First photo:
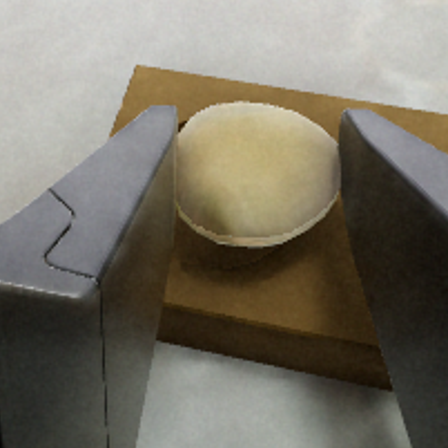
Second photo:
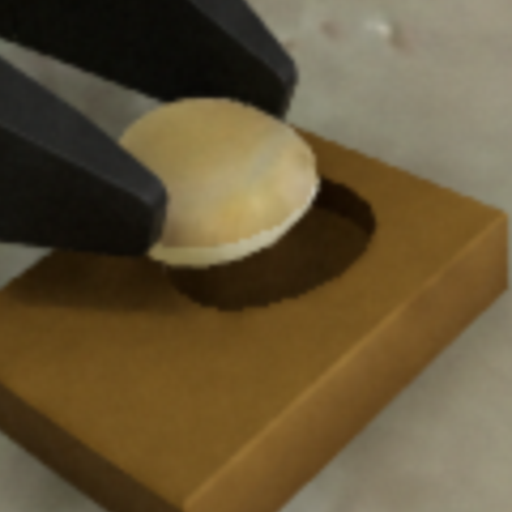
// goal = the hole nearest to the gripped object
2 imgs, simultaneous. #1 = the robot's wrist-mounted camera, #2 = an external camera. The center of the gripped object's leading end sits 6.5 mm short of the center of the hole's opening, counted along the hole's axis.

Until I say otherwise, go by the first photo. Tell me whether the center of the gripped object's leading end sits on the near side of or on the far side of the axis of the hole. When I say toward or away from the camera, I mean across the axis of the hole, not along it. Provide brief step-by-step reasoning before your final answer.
The first photo: leading end at (252, 187), hole at (224, 186)
The second photo: leading end at (209, 203), hole at (260, 232)
Let g be the gap along the axis, d the offset away from the first photo's camera, and s the offset to the right in the first photo
s ≈ 4.7 mm
In the first photo it looks 0.2 mm out along the axis: 0.56 g + 0.83 d - 0.03 s = 0.2
In the second photo it looks 4.8 mm out along the axis: 0.8 g - 0.42 d - 0.43 s = 4.8
Solving: g = 6.5 mm, d = -3.9 mm
Answer: near side
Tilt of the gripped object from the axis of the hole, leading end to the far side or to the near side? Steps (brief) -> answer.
Leading end at (252, 187)
10 mm back along its center line: (256, 142)
If it were straight, that would be at (257, 149)
The difference has a component of 7.3 px to the far side
At about 5.27 px/mm, that's 7.3 / 5.27 = 1.4 mm
Its upper end leans asin(1.4 / 10) = 8° that way, so its leading end points to the near side
Answer: near side
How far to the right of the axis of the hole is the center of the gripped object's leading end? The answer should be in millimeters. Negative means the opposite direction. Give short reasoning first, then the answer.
Leading end at (252, 187), hole at (224, 186)
Gap along the axis ≈ 6.5 mm
Pushed straight in, it lands at (249, 209)
Its miss has a component of 27.6 px right
Scale that way ≈ 5.89 px/mm
Offset = 27.6 / 5.89 = 4.7 mm
Answer: 4.7
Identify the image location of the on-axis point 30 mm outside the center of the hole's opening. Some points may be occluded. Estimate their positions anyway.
(232, 65)
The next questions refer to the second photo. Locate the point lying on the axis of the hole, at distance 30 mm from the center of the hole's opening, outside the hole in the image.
(232, 37)
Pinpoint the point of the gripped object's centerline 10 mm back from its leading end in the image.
(207, 143)
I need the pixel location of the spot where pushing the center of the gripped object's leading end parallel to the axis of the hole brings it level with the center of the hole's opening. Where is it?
(217, 242)
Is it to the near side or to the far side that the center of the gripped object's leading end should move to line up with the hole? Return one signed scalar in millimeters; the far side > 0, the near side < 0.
0.4
